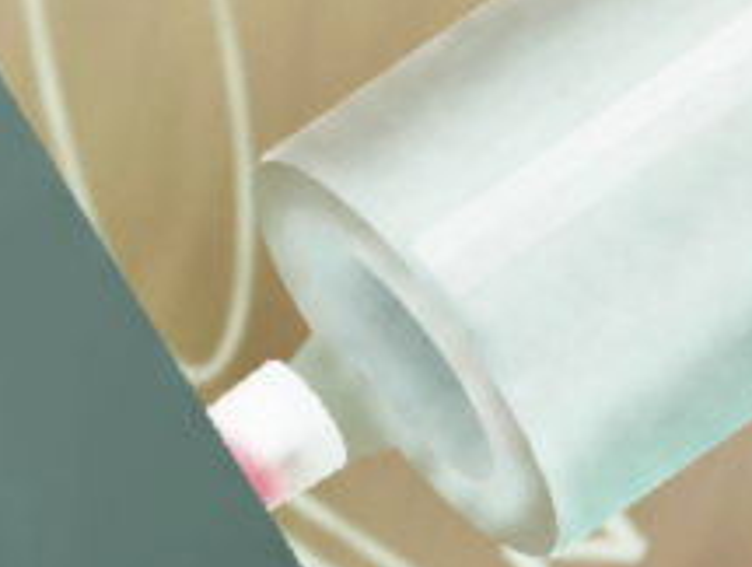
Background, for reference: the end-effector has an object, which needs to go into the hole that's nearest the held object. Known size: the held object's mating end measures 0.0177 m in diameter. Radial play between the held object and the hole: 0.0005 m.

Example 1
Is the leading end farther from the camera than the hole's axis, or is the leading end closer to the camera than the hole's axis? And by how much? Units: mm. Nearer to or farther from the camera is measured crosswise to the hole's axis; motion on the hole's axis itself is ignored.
4 mm farther
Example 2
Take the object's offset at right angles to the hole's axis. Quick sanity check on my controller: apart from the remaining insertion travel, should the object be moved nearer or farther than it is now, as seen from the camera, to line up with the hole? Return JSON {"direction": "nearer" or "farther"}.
{"direction": "nearer"}
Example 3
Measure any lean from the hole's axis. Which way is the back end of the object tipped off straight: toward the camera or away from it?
The back end is tipped toward the camera.
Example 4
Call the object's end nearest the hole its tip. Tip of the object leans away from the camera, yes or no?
Yes
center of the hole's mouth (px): (397, 359)
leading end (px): (305, 413)
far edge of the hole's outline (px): (368, 379)
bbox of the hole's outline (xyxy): [306, 237, 494, 481]
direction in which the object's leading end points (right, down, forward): [0.83, -0.55, 0.11]
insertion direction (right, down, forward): [0.82, -0.57, 0.03]
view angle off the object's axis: 74°
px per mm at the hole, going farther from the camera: 4.0
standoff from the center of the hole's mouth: 6 mm
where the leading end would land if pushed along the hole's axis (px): (379, 362)
